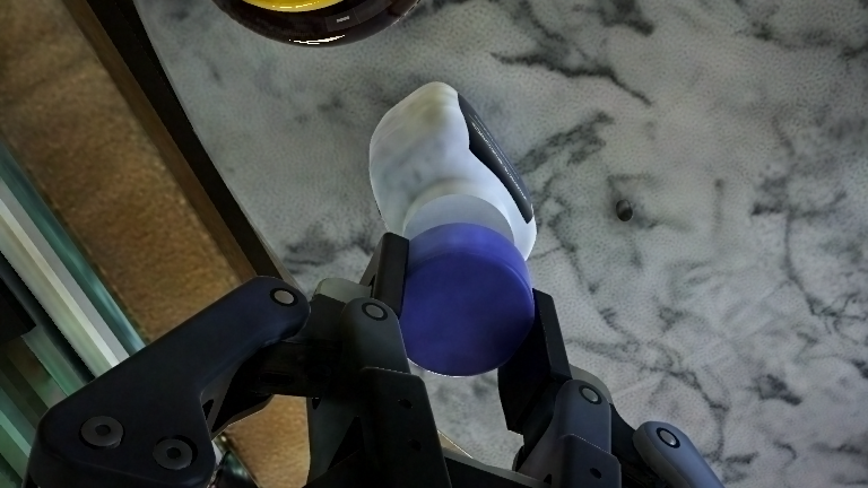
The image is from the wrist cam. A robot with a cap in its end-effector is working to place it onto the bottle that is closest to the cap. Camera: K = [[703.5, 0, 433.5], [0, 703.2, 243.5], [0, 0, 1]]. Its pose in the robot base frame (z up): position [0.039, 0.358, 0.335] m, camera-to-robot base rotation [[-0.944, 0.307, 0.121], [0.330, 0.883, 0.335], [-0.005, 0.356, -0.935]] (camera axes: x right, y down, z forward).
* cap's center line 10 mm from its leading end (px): (460, 307)

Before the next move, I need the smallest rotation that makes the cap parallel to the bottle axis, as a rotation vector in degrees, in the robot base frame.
[6, -2, 0]
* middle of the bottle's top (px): (458, 249)
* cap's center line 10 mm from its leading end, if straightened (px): (460, 303)

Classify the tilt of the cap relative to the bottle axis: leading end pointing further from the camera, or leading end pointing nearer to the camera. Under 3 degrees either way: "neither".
nearer

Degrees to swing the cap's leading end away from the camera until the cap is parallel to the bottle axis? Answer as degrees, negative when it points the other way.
6
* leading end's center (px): (459, 287)

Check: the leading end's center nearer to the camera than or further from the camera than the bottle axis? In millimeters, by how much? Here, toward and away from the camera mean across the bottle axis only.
2 mm further

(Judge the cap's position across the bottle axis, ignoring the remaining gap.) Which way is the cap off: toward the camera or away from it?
Away from the camera, 2 mm.
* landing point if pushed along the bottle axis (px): (456, 255)

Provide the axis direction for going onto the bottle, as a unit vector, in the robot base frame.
[0.00, 0.00, -1.00]

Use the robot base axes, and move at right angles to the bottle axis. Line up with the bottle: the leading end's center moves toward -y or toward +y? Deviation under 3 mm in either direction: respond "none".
none
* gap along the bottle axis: 24 mm

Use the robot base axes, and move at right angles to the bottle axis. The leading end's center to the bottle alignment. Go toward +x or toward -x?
-x
